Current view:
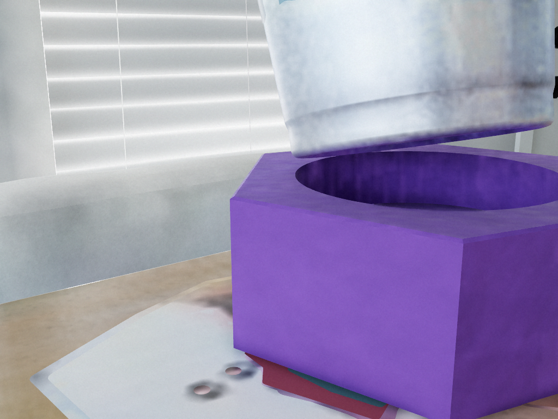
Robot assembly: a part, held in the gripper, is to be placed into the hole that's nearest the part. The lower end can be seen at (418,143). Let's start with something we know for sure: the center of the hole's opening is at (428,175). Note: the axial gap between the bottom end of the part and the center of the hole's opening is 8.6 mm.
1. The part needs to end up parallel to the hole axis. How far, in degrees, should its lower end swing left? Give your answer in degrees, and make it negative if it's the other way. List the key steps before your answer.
Lower end at (418,143)
30 mm back along its center line: (405,29)
If it were straight, that would be at (424,25)
The difference has a component of 19.4 px left
At about 3.96 px/mm, that's 19.4 / 3.96 = 4.9 mm
Its tail end leans asin(4.9 / 30) = 9° that way, so its lower end points right
Answer: 9

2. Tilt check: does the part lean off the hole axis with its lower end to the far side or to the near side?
Near side

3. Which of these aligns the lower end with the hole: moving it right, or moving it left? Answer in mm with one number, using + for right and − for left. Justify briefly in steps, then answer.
Lower end at (418,143), hole at (428,175)
Gap along the axis ≈ 8.6 mm
Pushed straight in, it lands at (416,175)
Its miss has a component of 12.0 px left
Scale that way ≈ 3.81 px/mm
Offset = 12.0 / 3.81 = 3.1 mm
Answer: 3.1

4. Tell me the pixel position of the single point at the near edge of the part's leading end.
(411,140)

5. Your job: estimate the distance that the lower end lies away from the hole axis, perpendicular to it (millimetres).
3.4
